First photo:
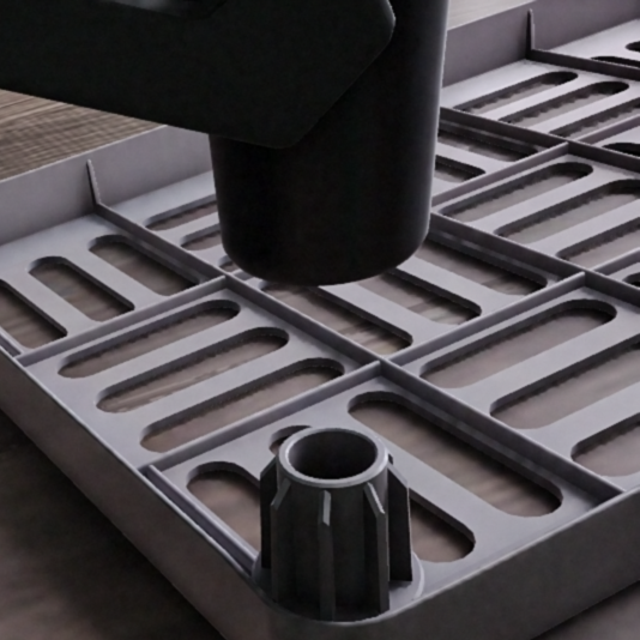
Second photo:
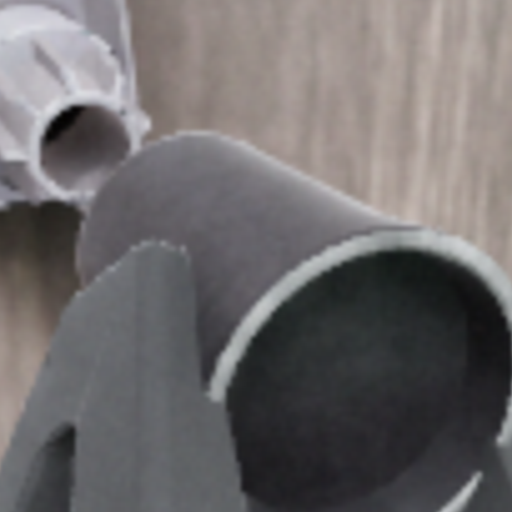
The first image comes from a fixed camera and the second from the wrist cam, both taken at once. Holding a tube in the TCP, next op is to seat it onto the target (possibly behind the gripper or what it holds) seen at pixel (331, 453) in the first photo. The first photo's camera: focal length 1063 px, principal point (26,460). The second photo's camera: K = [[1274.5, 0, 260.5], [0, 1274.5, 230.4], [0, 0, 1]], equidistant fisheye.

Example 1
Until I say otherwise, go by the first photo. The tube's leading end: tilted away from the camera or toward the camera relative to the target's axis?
away

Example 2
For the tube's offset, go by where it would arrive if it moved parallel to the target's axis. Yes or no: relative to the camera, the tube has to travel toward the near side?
No

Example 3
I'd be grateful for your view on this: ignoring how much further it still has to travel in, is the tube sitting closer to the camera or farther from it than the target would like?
closer

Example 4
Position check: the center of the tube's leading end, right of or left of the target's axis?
left

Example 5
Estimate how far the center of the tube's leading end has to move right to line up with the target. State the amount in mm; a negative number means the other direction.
1
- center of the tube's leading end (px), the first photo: (322,241)
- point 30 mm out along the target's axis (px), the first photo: (328,244)
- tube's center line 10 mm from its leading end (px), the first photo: (321,158)
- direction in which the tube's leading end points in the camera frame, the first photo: [0.18, 0.78, 0.60]
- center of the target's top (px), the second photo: (86,149)
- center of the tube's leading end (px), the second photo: (182,239)
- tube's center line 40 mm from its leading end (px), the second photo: (377,411)
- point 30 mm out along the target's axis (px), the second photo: (158,218)
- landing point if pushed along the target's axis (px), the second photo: (103,163)
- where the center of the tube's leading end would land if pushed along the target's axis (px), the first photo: (327,465)
